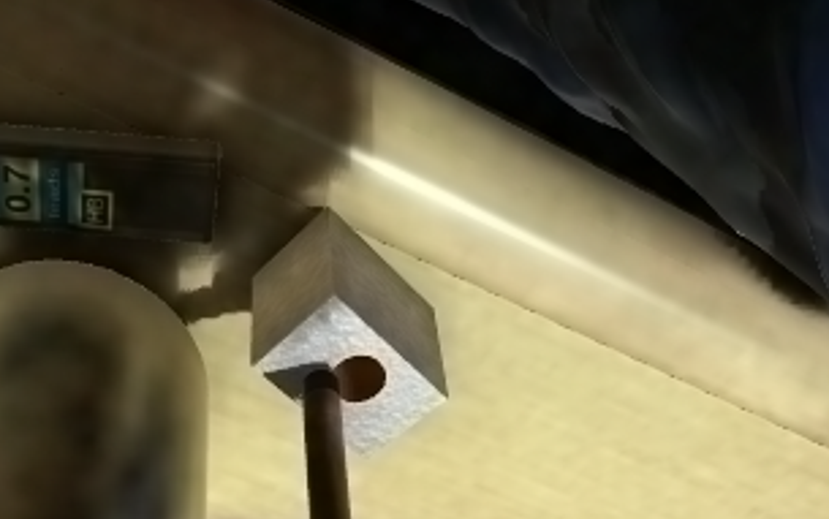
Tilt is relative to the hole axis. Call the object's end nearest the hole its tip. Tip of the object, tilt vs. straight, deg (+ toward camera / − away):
4°

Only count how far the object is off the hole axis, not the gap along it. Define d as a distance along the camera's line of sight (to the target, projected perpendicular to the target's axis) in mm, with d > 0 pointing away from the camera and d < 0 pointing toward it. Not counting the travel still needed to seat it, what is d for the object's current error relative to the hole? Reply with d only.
-1.9

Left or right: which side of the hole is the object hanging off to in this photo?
left
